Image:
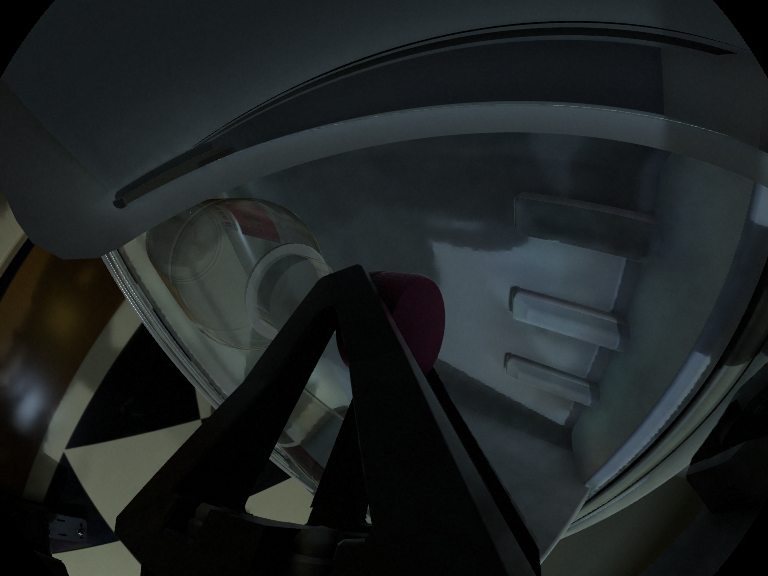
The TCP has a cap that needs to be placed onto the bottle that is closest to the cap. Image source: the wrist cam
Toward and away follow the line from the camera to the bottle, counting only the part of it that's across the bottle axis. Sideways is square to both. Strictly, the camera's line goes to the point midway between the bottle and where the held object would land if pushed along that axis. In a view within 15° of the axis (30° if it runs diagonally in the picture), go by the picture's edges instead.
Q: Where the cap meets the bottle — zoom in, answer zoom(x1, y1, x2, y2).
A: zoom(250, 200, 500, 450)
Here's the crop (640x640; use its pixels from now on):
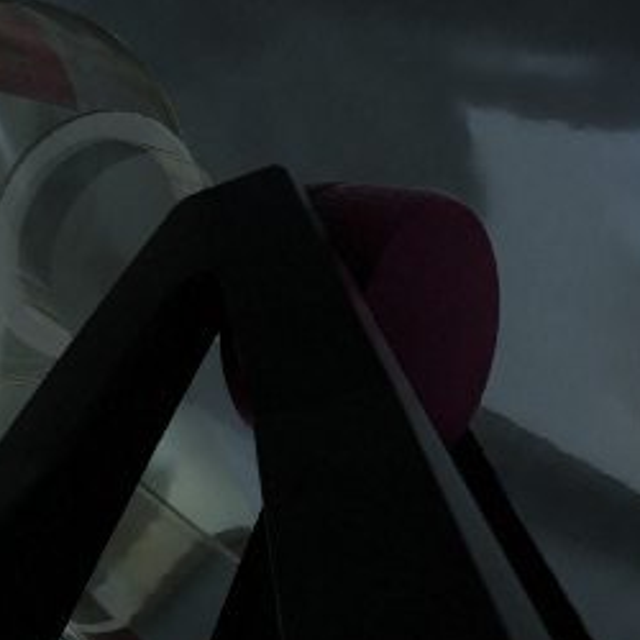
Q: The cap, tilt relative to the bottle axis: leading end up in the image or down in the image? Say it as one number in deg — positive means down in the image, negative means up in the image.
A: 9
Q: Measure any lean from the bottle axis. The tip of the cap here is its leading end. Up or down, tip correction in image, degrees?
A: Up 9°
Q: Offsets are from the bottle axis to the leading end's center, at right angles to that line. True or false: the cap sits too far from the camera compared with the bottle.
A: True
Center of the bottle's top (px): (148,260)
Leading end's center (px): (316,316)
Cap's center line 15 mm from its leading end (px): (428,338)
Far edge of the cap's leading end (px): (385,347)
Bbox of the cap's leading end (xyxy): [215, 179, 392, 448]
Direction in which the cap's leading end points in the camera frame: [-0.79, -0.08, 0.61]
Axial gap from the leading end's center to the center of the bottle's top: 1.53 cm
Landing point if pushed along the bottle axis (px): (228,278)
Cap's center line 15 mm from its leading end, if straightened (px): (422,361)
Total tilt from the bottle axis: 9°
